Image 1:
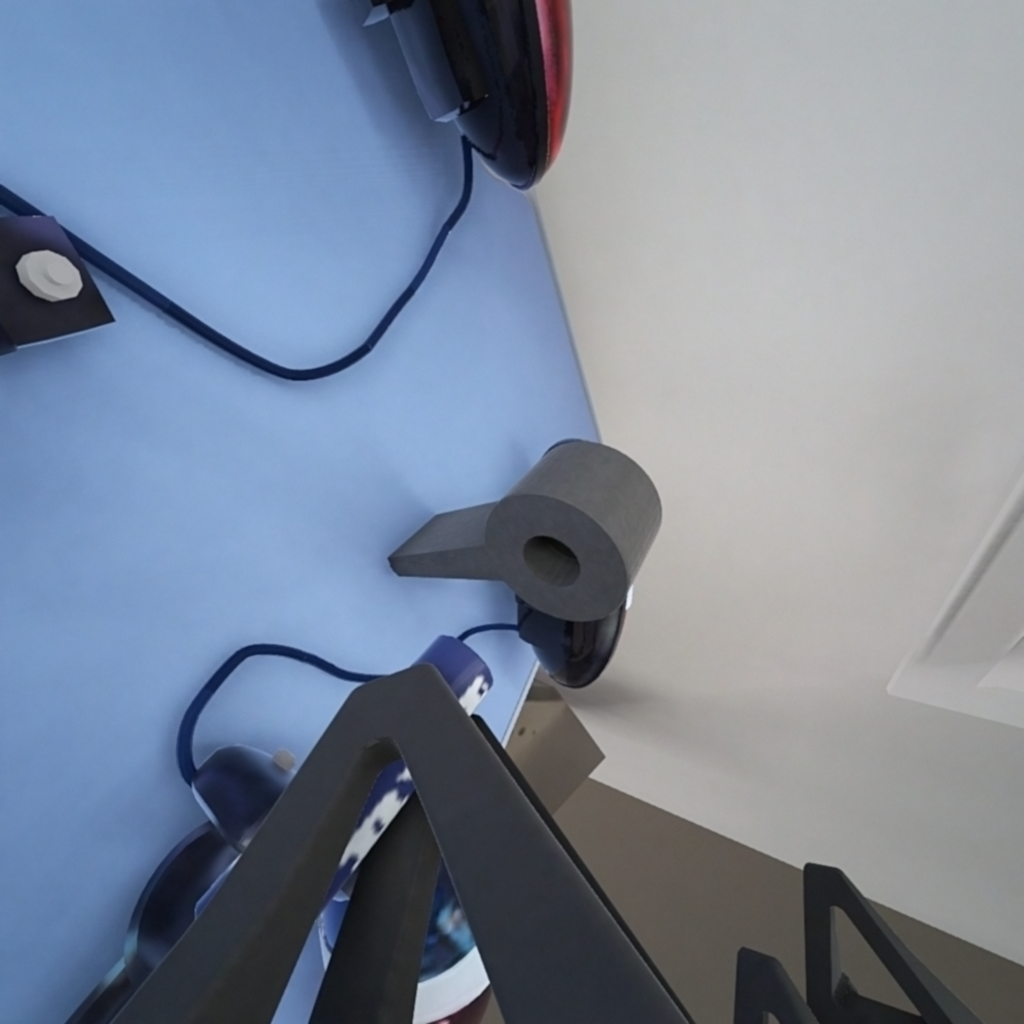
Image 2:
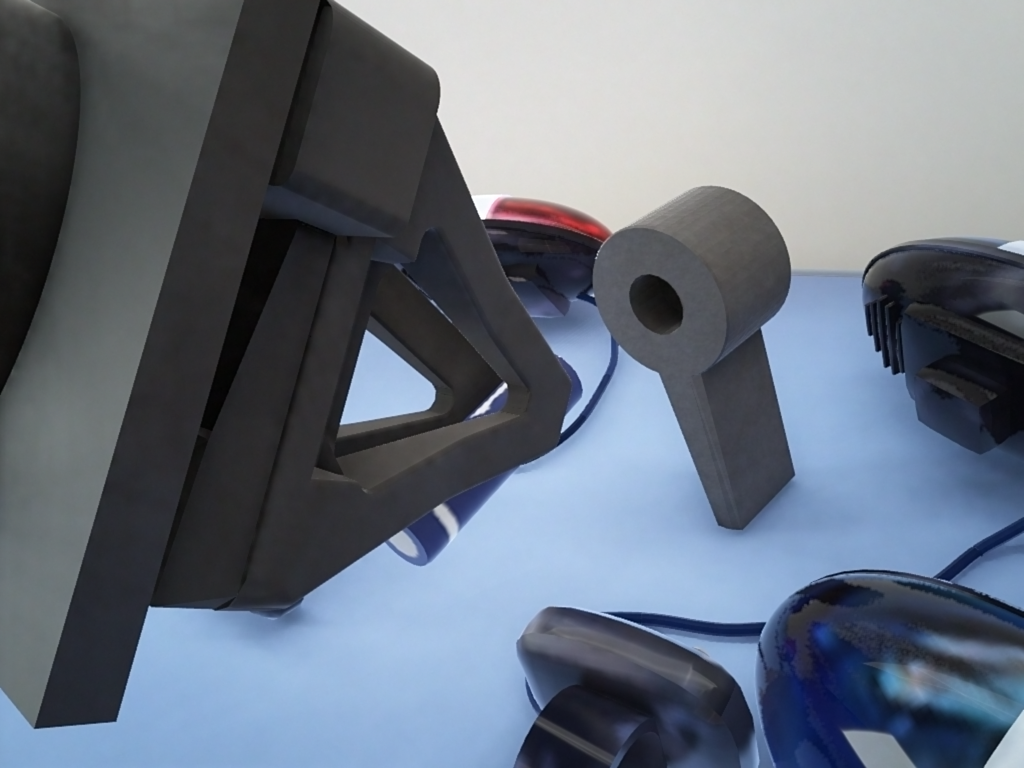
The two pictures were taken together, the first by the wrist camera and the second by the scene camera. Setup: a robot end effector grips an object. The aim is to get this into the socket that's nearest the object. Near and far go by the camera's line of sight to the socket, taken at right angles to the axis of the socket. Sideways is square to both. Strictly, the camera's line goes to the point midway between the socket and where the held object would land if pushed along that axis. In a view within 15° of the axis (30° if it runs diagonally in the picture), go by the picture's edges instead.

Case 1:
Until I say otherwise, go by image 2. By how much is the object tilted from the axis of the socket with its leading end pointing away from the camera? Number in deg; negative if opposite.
0
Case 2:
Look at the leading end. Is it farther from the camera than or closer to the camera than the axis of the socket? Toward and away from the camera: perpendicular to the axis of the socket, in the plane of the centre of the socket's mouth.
Farther
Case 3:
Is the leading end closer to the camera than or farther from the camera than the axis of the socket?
Farther
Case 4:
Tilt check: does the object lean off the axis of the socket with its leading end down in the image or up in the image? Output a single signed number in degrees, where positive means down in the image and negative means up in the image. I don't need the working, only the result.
-9
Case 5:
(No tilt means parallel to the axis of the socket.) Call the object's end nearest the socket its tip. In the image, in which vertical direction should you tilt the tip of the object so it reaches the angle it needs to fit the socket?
Down
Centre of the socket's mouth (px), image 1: (550, 561)
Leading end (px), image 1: (468, 655)
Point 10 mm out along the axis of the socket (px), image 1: (531, 588)
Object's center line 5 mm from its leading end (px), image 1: (452, 675)
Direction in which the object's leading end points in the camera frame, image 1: [0.57, -0.59, 0.57]
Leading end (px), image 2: (558, 374)
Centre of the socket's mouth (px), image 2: (655, 304)
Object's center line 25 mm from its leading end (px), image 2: (486, 449)
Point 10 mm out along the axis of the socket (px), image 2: (628, 323)
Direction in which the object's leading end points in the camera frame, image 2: [0.59, -0.59, 0.55]
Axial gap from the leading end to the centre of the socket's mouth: 32 mm
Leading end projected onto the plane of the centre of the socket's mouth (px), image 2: (651, 310)
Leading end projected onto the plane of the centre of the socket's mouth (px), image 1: (544, 555)
